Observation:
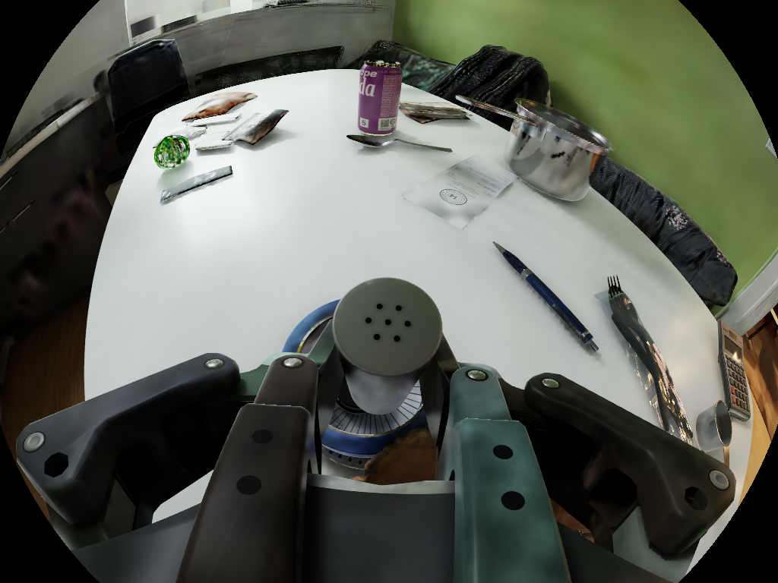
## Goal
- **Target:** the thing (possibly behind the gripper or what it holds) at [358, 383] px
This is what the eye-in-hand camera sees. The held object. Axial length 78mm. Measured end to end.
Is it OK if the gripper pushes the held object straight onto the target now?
No. Swing the held object's top 5° further from the camera, pivoting on its leading end. Move the held object 11 mm to the left and 5 mm further from the camera. Then slide it straight on.
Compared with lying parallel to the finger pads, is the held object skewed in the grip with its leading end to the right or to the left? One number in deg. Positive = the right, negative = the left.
-1
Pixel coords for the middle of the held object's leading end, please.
[378, 385]
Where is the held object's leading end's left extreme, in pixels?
[349, 383]
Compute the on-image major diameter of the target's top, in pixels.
51 px
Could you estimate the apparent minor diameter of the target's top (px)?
47 px
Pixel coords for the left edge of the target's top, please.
[332, 380]
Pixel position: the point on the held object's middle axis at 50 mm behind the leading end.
[383, 355]
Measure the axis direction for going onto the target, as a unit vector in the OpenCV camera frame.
[-0.09, 0.60, 0.79]
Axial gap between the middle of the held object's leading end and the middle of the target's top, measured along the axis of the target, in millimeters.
13 mm
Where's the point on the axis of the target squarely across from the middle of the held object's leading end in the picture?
[358, 375]
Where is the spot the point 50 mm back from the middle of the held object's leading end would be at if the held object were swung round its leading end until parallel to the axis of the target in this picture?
[386, 345]
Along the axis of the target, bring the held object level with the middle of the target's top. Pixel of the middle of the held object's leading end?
[377, 392]
